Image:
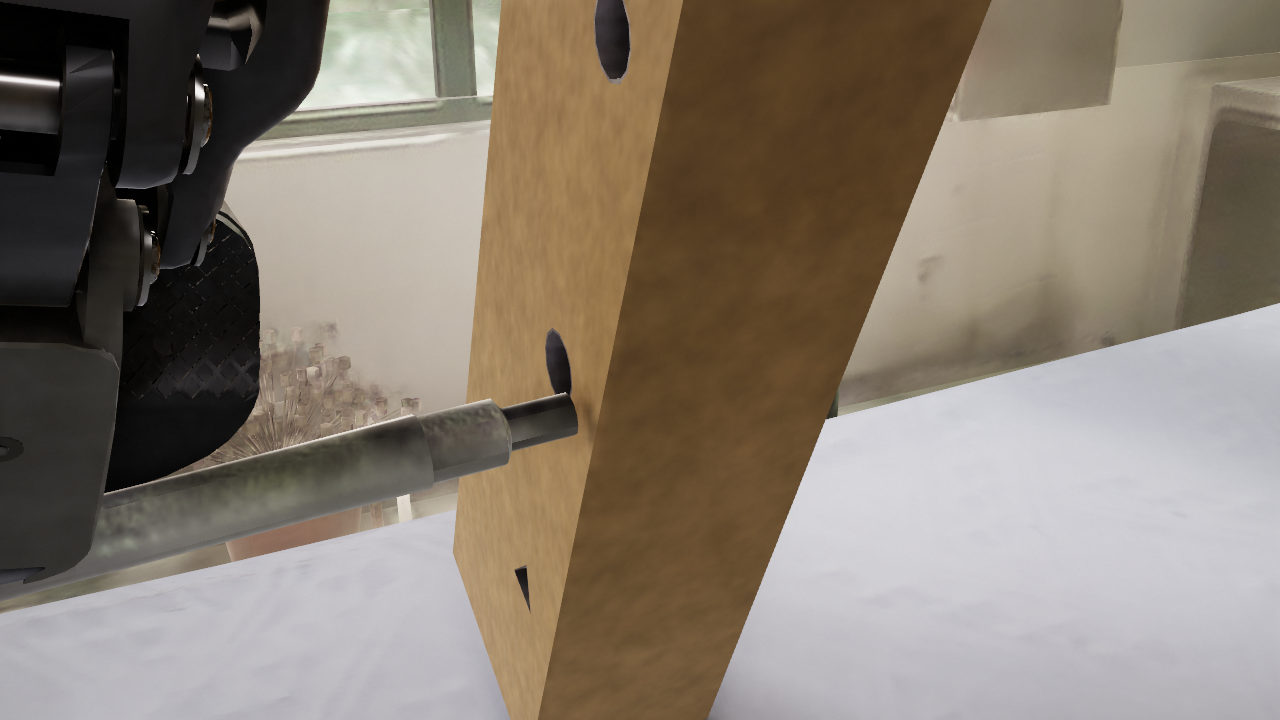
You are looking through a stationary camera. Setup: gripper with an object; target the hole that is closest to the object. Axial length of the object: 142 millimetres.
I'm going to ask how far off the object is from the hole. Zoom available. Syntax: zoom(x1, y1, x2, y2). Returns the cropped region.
zoom(370, 280, 690, 600)
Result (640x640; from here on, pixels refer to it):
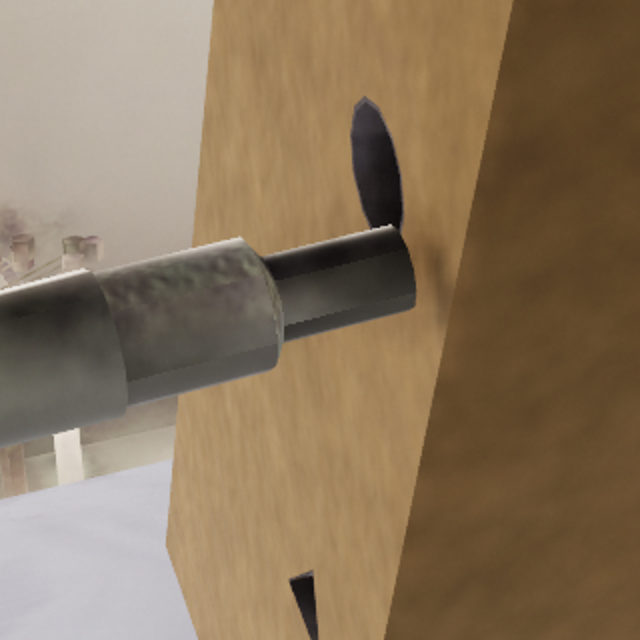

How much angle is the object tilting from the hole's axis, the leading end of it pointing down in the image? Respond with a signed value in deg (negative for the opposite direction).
-3

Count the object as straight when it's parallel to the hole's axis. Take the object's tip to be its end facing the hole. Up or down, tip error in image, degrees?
Up 3°

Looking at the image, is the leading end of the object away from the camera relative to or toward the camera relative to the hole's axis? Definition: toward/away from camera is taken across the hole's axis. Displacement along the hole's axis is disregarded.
Toward

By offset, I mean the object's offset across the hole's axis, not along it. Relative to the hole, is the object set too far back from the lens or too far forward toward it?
Too far forward toward the lens, 7 mm.

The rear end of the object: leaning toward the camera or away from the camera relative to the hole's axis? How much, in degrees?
1° away
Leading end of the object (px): (400, 267)
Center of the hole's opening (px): (376, 174)
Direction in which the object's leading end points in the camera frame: [0.91, -0.22, 0.35]
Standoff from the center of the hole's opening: 2 mm
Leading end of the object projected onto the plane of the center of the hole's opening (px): (426, 262)
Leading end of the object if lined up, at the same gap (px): (351, 178)
